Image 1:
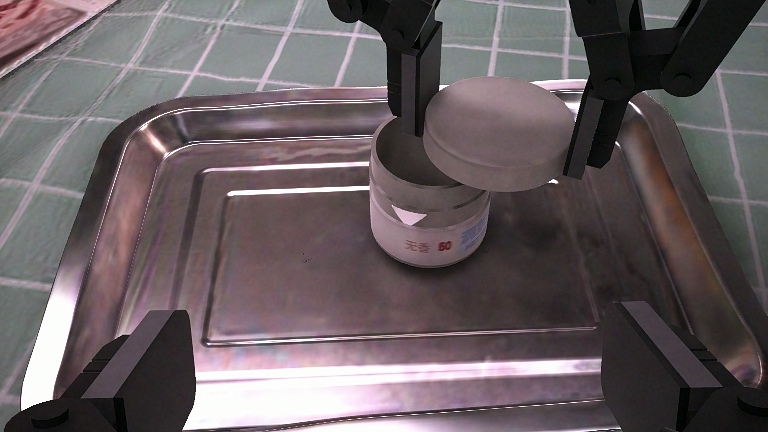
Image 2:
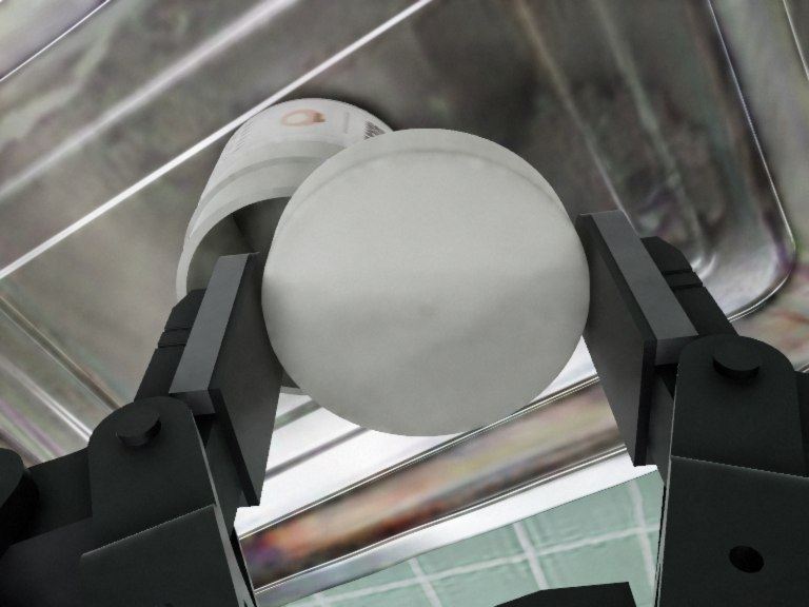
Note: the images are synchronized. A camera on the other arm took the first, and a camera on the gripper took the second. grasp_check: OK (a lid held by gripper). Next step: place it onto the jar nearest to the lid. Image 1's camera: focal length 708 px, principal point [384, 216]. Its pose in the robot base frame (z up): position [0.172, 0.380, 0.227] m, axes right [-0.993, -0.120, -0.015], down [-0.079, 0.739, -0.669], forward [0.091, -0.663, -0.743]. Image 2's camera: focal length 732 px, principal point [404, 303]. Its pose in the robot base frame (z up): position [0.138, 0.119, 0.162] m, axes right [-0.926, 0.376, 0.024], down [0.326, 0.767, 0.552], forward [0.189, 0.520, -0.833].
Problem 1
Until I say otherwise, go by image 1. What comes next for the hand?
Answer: Tilt the lid's back end 3 degrees nearer to the camera, pivoting on its leading end. Shift the lid 23.3 mm to the left. Then slide it straight on.
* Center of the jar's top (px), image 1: [432, 145]
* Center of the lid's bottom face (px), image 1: [496, 142]
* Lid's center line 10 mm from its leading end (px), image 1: [499, 120]
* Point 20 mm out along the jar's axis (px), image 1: [434, 103]
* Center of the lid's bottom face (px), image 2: [423, 277]
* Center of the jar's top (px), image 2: [302, 300]
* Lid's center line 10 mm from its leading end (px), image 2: [426, 306]
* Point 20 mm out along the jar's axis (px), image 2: [291, 368]
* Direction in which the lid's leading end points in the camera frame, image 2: [-0.02, -0.50, 0.87]
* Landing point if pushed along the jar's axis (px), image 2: [422, 264]
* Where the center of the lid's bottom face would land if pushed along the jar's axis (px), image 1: [494, 152]
